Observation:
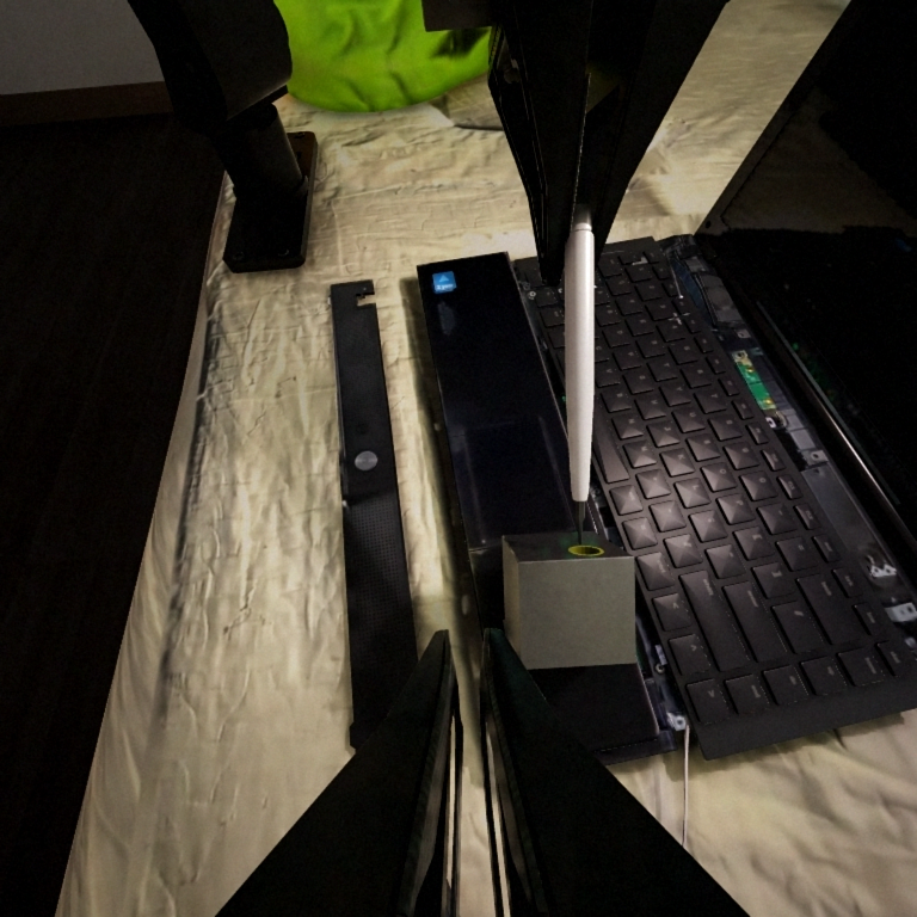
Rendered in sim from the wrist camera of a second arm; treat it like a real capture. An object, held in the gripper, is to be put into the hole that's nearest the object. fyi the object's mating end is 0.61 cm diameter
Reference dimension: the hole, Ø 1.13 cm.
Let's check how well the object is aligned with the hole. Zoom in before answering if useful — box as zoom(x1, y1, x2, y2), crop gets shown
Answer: zoom(520, 470, 640, 590)
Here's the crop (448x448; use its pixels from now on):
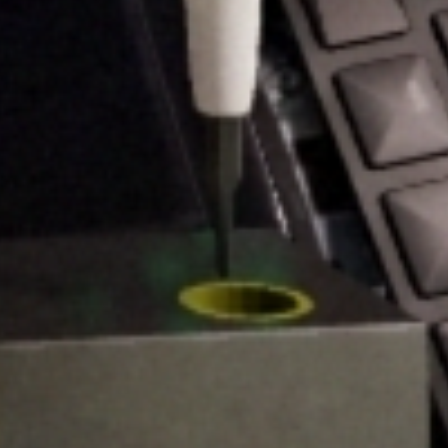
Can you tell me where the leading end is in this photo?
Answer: (223, 283)
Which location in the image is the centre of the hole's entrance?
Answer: (244, 300)
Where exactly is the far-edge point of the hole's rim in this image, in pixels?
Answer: (244, 286)
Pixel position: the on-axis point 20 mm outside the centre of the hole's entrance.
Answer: (240, 119)
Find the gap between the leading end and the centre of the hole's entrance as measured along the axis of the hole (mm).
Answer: 2.6 mm
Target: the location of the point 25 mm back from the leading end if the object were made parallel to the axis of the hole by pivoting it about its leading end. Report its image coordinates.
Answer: (218, 53)
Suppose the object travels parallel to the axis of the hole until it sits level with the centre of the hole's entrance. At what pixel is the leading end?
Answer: (224, 307)
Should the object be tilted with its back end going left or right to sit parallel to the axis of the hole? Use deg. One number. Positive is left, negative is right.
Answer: 1
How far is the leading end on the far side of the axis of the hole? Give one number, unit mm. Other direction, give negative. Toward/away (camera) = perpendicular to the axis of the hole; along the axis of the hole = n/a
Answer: -3.2
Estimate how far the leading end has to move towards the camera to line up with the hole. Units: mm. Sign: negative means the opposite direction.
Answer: -3.2
